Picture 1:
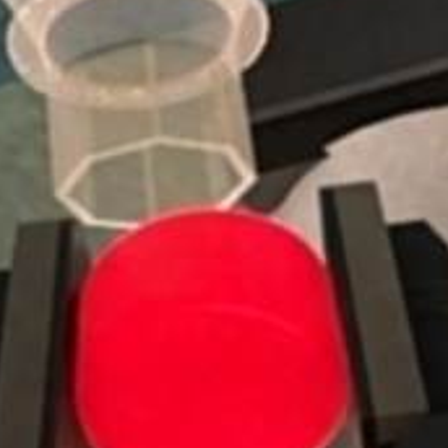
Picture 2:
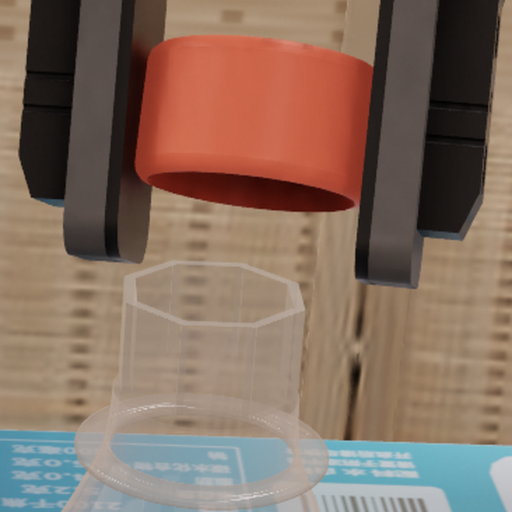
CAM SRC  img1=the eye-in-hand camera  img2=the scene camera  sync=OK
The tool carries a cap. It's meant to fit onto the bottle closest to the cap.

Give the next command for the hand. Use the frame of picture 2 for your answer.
Swing the cap's tail end 3° to the left and 27° toward the viewer, pivoting on its leading end. Shift the cap 3.6 mm to the left and 3.4 mm away from the viewer. Then slide it straight on.
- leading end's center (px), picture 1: [207, 303]
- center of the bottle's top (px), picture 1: [156, 186]
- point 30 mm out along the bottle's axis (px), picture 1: [185, 428]
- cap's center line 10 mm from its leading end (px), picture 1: [211, 362]
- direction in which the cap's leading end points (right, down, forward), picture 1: [-0.08, -0.55, 0.83]
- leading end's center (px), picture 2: [250, 192]
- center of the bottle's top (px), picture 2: [214, 292]
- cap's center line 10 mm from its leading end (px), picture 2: [260, 112]
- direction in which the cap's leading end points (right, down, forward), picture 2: [-0.13, 0.98, -0.13]
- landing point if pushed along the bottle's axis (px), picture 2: [242, 304]
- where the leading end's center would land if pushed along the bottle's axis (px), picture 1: [192, 192]
